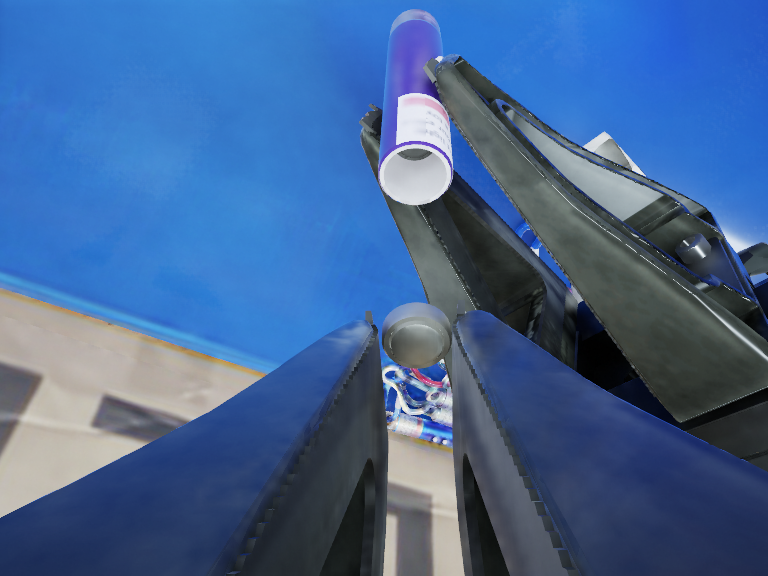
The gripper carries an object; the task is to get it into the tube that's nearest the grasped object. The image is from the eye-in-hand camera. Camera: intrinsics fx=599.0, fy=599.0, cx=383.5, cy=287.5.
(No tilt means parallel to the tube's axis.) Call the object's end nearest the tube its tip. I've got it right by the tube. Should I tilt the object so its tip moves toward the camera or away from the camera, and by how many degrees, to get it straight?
Tip toward the camera, 11°

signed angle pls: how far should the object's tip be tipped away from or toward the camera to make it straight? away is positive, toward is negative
-11°
